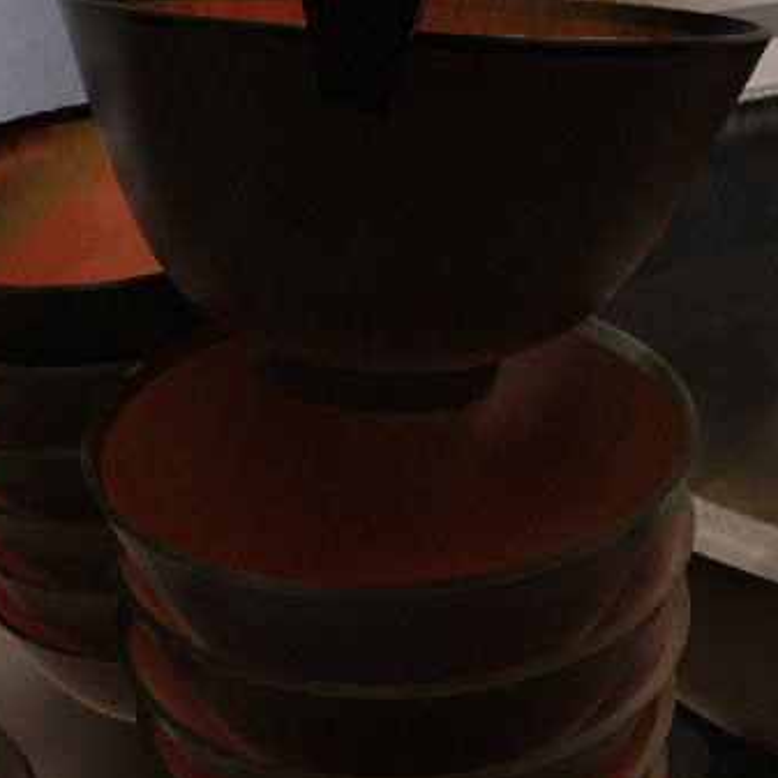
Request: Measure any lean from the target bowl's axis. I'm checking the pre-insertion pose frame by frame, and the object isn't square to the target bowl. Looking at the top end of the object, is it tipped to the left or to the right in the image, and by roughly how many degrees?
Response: To the right, about 8°

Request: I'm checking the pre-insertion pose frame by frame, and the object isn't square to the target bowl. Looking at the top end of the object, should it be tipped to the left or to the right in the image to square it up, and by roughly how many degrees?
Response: To the left, about 8°

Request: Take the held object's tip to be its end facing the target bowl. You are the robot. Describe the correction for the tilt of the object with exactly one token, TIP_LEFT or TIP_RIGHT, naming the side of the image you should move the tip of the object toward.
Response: TIP_RIGHT

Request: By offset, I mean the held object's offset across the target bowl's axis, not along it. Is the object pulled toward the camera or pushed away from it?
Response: pushed

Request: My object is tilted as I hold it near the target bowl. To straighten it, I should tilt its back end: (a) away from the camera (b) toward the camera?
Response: b

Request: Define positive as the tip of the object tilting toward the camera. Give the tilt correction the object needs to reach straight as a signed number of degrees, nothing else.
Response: -8

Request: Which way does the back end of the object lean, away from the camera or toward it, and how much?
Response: Away from the camera, 8 degrees.

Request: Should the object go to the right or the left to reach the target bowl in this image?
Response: The right

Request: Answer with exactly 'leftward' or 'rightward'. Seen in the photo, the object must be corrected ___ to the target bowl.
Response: rightward

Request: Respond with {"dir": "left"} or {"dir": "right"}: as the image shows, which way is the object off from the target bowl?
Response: {"dir": "left"}
